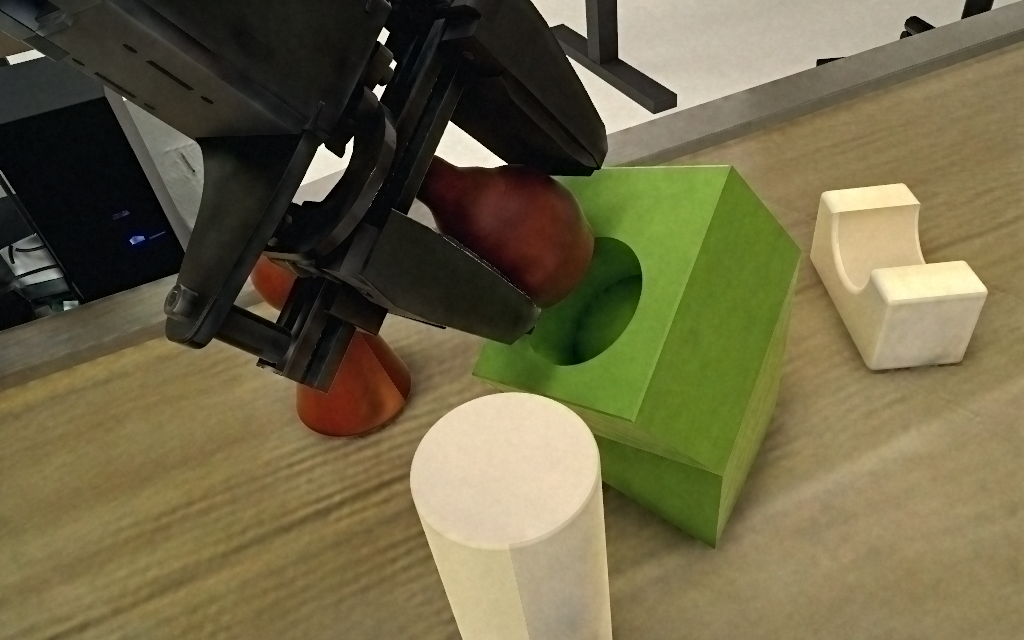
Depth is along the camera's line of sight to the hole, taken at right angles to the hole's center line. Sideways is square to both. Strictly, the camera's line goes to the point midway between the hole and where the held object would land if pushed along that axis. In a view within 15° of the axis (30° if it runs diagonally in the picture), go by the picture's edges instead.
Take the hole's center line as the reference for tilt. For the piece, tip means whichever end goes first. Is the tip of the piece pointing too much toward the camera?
Yes
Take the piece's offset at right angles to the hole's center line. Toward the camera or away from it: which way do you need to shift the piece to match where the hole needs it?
Toward
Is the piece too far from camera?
Yes
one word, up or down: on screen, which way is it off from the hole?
up
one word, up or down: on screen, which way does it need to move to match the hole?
down
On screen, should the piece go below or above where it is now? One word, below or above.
below
